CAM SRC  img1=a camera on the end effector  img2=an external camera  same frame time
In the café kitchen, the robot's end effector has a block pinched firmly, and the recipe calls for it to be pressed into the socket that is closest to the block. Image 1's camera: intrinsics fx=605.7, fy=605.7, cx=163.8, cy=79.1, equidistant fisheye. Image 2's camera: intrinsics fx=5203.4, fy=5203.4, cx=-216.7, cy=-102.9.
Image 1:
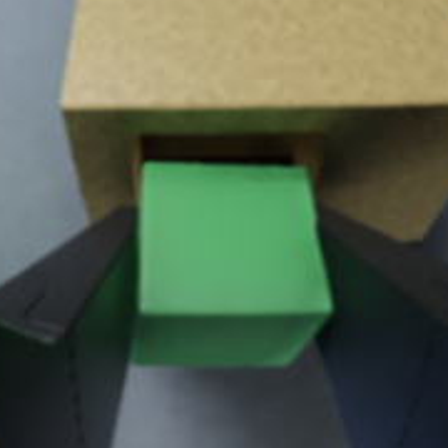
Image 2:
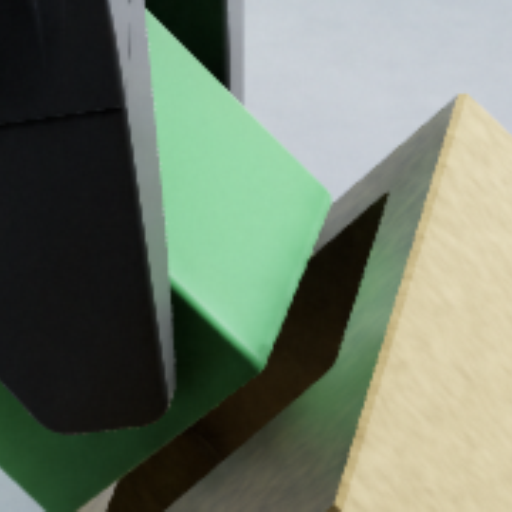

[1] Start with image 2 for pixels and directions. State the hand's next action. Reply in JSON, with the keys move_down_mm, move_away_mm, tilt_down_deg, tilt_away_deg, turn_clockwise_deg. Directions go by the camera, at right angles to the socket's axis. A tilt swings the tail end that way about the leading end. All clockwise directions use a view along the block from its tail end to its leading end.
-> {"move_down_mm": -1.0, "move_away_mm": -2.5, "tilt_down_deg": 1, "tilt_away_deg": 1, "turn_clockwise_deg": -6}
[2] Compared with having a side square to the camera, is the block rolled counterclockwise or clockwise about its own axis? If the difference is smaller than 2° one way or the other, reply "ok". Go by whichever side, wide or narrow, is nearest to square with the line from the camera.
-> Clockwise
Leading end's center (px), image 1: (216, 198)
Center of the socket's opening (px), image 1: (226, 184)
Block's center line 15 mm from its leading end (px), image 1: (220, 269)
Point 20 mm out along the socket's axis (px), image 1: (232, 281)
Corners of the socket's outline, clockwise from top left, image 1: (129, 134), (331, 131), (302, 222), (138, 225)
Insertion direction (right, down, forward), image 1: [0.01, -0.73, 0.69]
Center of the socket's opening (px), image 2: (237, 382)
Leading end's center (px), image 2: (209, 370)
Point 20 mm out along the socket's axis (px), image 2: (69, 223)
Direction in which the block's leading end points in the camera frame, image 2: [0.71, 0.69, 0.11]
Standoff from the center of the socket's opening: 1.9 mm
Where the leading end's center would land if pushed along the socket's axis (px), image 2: (225, 385)
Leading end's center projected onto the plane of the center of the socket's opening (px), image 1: (215, 190)
